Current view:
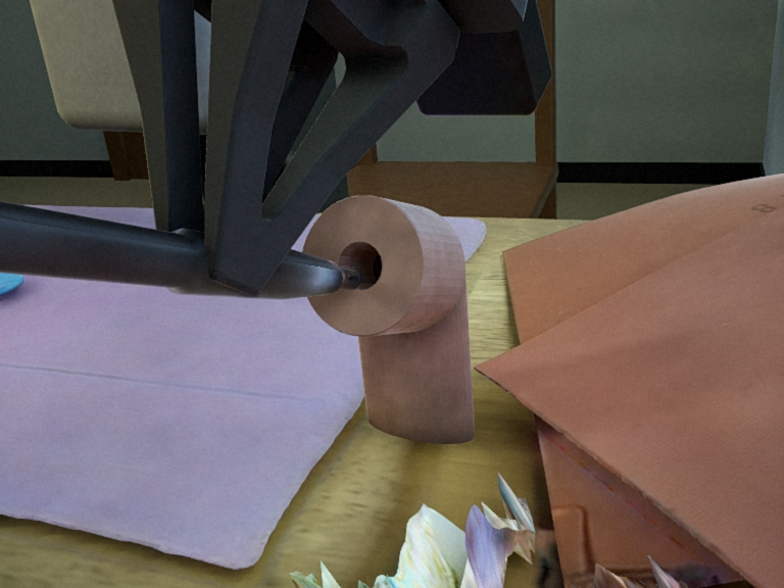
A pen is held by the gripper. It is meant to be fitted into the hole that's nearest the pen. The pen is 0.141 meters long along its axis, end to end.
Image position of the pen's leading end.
[351, 279]
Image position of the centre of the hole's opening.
[359, 265]
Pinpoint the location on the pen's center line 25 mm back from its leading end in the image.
[296, 272]
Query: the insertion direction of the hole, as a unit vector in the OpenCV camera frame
[0.44, 0.00, 0.90]
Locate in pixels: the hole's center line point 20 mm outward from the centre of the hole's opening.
[321, 263]
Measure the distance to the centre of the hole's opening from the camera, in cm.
22.4 cm
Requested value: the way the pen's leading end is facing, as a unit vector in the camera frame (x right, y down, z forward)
[0.49, 0.05, 0.87]
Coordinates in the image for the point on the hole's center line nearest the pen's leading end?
[355, 265]
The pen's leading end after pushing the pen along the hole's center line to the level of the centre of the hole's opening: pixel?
[356, 279]
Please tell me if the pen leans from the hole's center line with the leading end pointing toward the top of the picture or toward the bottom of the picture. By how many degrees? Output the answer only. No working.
down, 3°
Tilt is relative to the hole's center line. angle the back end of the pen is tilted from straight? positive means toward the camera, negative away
-3°
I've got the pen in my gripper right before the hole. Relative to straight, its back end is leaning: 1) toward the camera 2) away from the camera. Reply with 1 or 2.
2
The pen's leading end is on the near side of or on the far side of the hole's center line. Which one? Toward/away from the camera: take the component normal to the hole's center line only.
far side
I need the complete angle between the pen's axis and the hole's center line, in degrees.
4°
